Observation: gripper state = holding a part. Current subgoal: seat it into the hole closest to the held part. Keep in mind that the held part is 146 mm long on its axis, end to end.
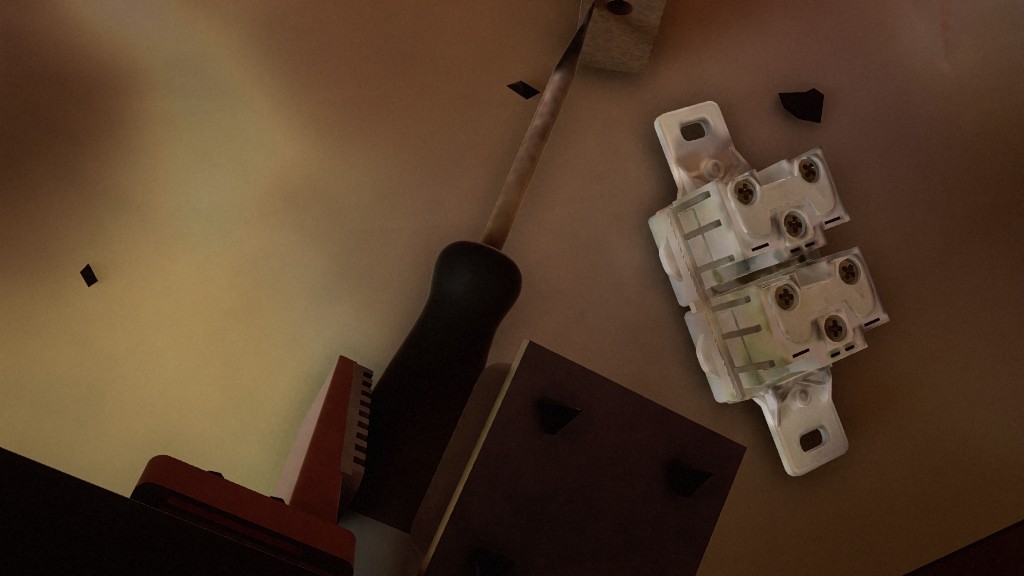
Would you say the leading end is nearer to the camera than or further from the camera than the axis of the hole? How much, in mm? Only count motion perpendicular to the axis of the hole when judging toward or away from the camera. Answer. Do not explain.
nearer, 1.6 mm

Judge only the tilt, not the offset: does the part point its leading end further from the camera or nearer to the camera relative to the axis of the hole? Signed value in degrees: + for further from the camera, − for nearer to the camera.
2

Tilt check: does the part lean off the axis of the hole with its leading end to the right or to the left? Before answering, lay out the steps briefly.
Leading end at [594, 2]
50 mm back along its center line: [511, 198]
If it were straight, that would be at [557, 214]
The difference has a component of 47.7 px to the left
At about 4.84 px/mm, that's 47.7 / 4.84 = 9.9 mm
Its rear end leans asin(9.9 / 50) = 11° that way, so its leading end points to the right
So: right

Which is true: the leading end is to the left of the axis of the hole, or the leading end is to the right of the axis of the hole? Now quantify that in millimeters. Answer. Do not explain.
left, 5.7 mm
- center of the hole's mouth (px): [619, 7]
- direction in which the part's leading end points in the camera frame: [0.37, -0.89, 0.27]

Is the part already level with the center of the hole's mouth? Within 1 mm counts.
yes
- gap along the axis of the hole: 0.7 mm
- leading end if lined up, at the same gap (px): [619, 10]
